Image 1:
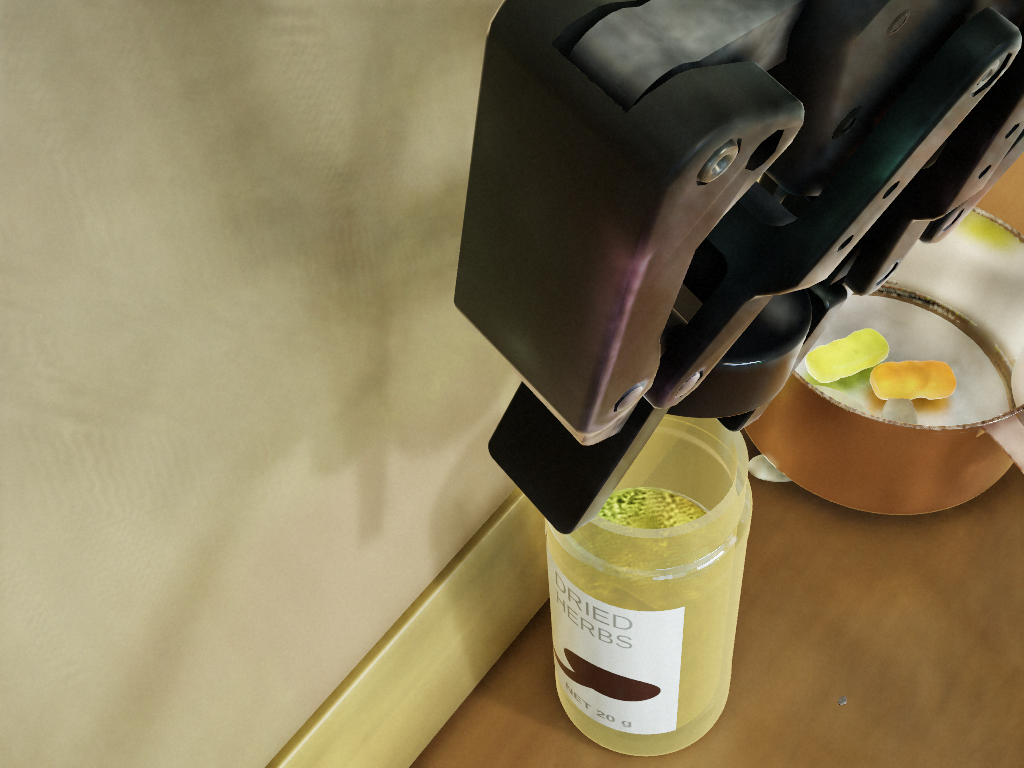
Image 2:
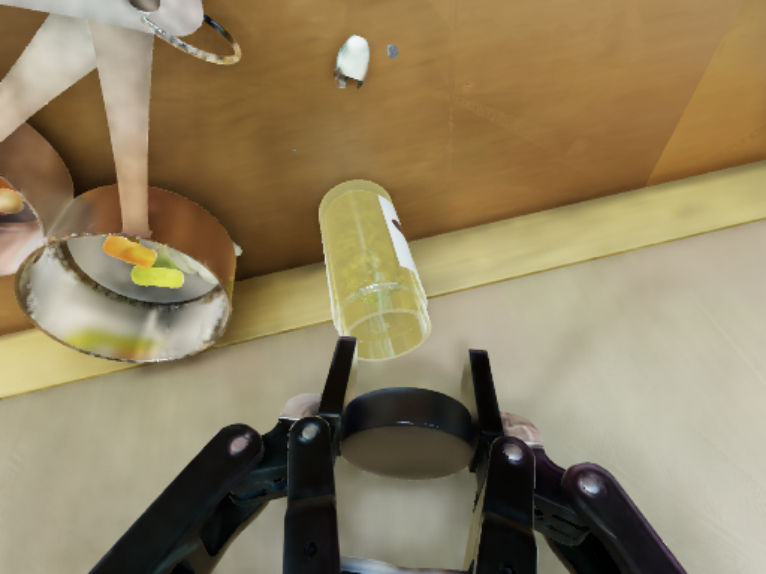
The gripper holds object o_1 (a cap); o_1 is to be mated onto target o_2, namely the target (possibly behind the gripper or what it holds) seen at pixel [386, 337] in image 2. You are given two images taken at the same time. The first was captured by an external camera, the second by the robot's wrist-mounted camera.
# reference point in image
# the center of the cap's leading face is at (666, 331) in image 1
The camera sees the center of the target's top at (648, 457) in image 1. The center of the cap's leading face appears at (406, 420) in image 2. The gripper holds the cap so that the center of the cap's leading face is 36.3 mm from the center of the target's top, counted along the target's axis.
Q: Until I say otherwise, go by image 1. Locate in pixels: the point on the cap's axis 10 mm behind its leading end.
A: (682, 285)
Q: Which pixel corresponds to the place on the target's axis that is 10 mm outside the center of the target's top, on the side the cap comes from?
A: (649, 423)
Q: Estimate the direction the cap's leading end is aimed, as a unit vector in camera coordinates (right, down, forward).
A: [-0.20, 0.74, 0.65]
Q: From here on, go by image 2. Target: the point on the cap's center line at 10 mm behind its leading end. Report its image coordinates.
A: (406, 449)
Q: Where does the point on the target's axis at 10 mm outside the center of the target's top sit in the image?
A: (391, 358)
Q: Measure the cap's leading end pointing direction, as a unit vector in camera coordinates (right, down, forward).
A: [0.06, -0.69, 0.72]
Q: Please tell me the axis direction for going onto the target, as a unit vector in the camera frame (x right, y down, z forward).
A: [-0.20, -0.75, 0.63]
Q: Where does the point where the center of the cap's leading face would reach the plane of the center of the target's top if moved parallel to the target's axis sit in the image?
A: (385, 333)
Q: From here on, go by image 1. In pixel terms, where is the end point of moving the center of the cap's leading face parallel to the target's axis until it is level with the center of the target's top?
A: (661, 462)
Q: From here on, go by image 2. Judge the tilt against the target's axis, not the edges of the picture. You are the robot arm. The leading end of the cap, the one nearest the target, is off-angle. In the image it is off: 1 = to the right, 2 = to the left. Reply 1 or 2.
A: 1
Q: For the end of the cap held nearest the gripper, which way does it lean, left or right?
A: left
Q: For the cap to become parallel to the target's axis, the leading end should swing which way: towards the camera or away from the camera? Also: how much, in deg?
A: towards, 8°
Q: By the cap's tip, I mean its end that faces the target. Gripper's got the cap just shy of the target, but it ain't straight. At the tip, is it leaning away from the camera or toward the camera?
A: Away
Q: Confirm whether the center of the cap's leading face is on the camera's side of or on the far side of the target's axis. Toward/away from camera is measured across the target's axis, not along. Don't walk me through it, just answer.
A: camera's side
